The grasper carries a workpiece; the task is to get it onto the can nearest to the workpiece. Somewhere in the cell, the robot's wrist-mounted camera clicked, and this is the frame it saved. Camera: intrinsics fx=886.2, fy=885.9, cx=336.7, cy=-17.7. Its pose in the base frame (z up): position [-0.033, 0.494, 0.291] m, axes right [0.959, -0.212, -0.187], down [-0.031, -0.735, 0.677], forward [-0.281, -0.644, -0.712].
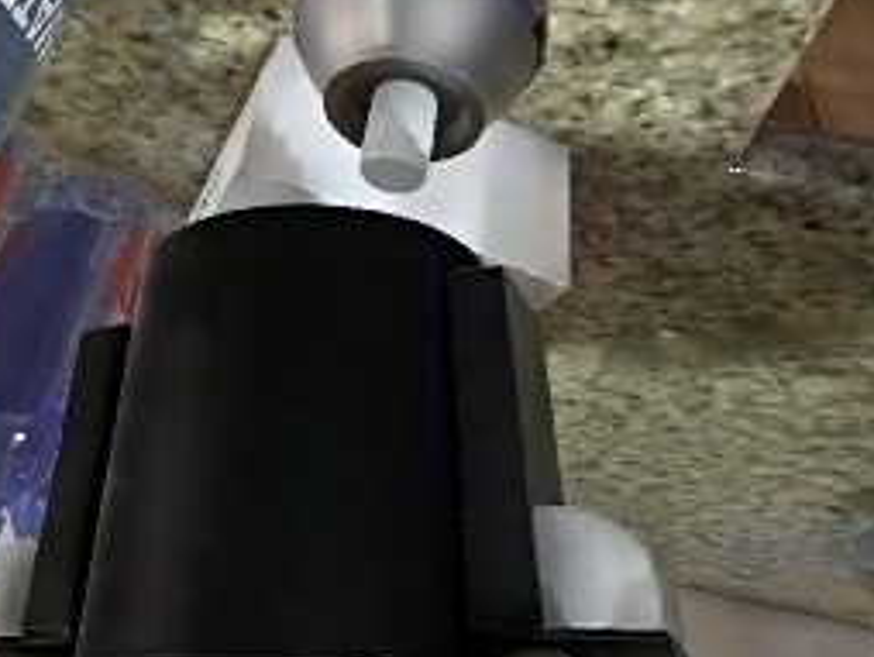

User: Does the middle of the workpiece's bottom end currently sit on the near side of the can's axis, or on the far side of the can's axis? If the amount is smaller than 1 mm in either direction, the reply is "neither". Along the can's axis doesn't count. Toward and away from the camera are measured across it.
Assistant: near side
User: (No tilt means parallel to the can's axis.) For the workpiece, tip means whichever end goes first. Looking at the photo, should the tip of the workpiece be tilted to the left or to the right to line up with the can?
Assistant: To the right.
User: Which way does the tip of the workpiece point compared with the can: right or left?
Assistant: Left
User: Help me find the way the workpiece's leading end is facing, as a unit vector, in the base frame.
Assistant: [-0.14, 0.11, -0.98]
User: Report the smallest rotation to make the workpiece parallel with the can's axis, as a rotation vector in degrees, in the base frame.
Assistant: [-7, -8, 0]
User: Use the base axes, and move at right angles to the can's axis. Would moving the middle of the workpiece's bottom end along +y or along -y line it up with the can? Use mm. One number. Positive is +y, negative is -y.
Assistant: -6.2
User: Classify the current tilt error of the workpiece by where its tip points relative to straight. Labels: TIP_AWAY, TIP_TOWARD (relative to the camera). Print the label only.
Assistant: TIP_TOWARD
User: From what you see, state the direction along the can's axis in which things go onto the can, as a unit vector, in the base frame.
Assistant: [0.00, 0.00, -1.00]
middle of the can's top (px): [391, 177]
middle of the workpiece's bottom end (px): [315, 285]
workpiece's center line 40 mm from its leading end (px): [302, 608]
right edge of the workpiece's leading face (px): [485, 294]
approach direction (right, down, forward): [0.19, -0.68, 0.71]
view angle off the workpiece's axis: 67 degrees
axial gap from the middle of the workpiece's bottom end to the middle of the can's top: 24.1 mm
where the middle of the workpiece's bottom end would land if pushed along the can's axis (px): [344, 154]
